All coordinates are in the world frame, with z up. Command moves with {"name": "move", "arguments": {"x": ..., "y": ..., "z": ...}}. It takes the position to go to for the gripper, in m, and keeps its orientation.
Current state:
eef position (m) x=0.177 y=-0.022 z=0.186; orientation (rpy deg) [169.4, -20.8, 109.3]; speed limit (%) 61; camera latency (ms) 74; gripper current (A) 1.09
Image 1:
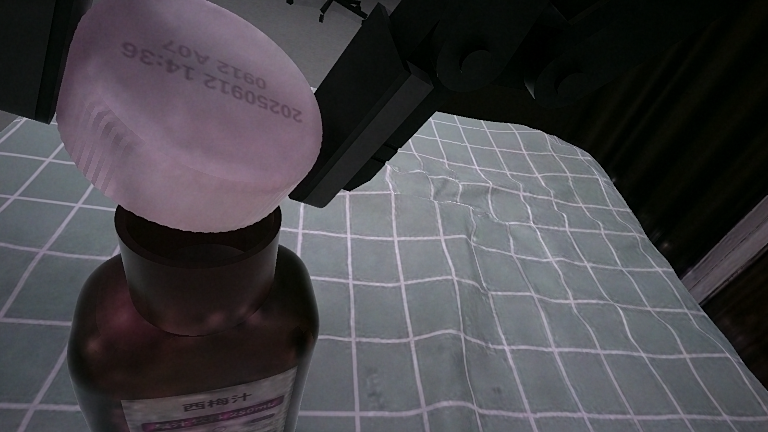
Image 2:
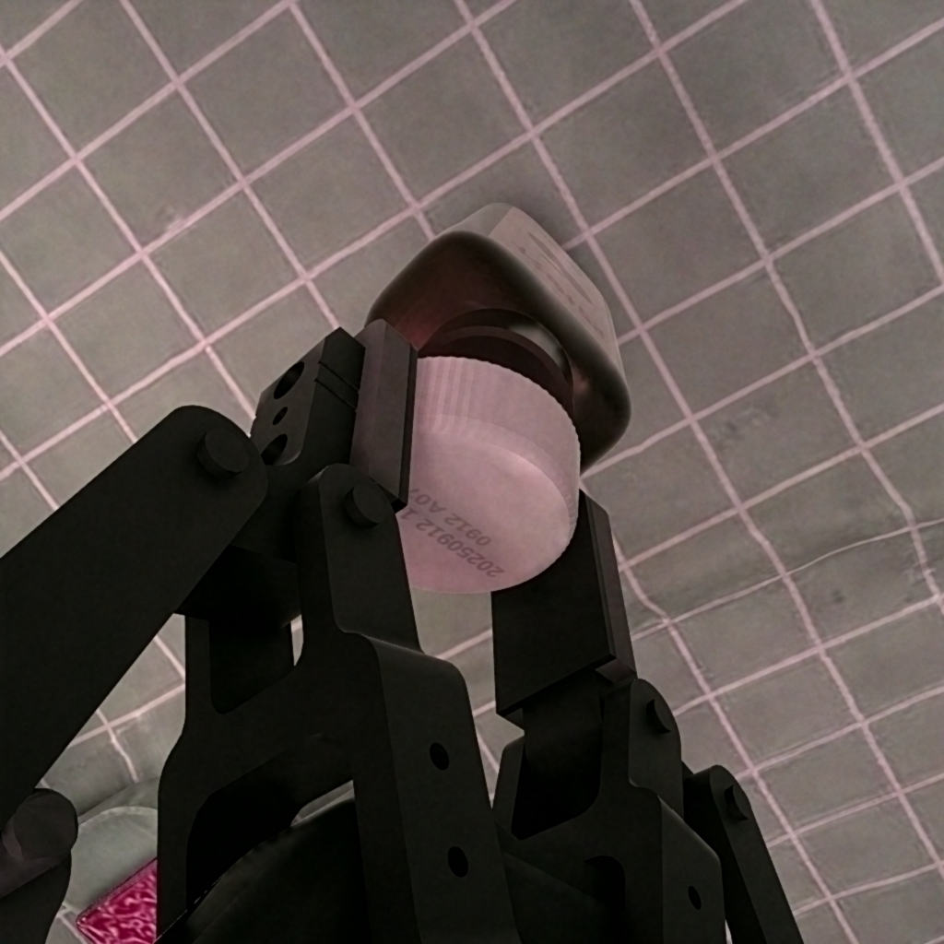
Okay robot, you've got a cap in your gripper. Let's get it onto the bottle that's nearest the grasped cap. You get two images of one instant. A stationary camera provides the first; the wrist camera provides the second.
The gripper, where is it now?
x=0.177 y=-0.022 z=0.186

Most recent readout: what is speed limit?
61%

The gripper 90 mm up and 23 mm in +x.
{"name": "move", "arguments": {"x": 0.200, "y": -0.022, "z": 0.276}}
